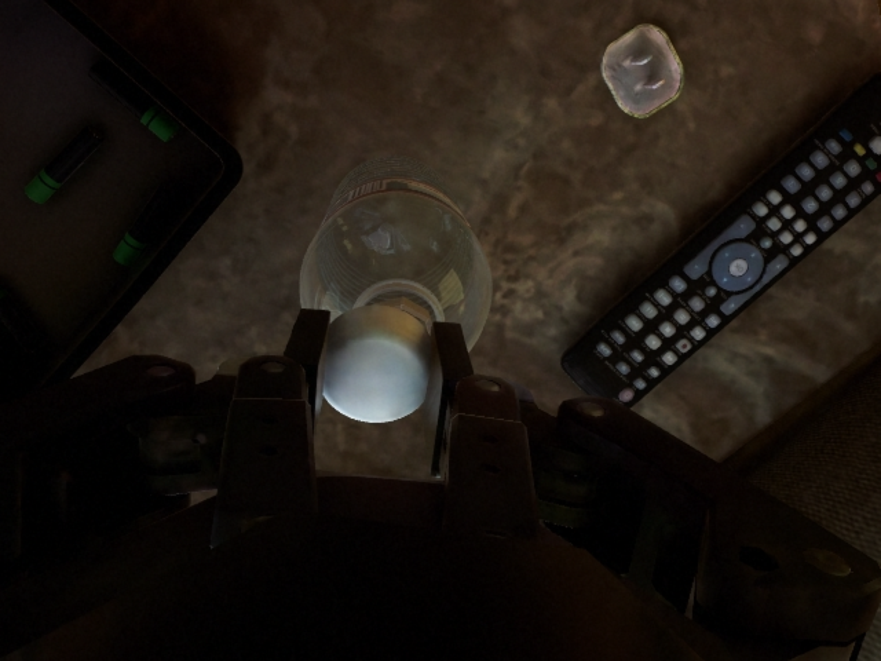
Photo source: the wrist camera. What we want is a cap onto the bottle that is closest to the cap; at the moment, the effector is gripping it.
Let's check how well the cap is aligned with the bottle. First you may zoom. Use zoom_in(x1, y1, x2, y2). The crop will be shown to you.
zoom_in(270, 220, 500, 450)
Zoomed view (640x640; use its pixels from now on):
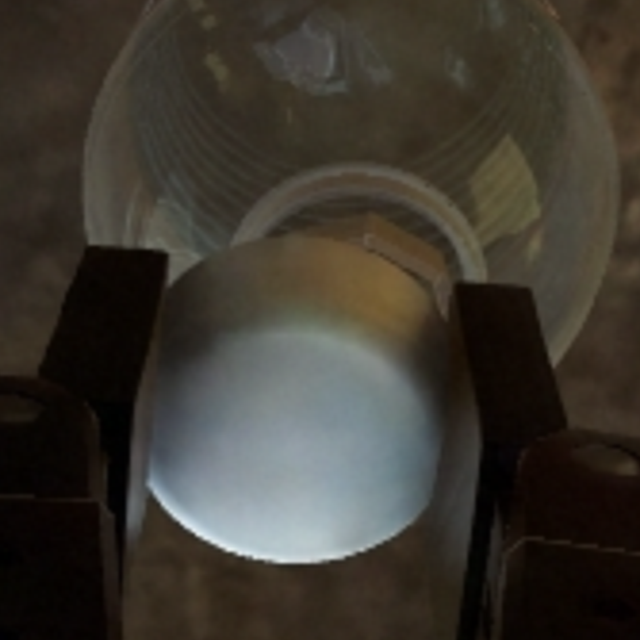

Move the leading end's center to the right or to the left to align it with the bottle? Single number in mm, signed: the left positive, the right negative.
-5

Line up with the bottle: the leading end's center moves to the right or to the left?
Right

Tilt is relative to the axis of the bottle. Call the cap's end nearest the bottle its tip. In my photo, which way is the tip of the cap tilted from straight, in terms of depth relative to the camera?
Toward the camera

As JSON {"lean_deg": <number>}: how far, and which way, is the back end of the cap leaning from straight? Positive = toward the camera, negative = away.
{"lean_deg": -14}

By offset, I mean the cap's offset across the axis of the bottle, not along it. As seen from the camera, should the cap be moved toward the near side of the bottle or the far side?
far

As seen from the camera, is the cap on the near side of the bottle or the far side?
near
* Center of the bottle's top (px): [357, 338]
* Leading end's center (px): [298, 369]
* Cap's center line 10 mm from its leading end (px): [293, 439]
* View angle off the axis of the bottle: 19 deg
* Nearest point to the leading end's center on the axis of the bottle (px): [361, 457]
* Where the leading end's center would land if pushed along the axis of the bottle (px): [302, 260]
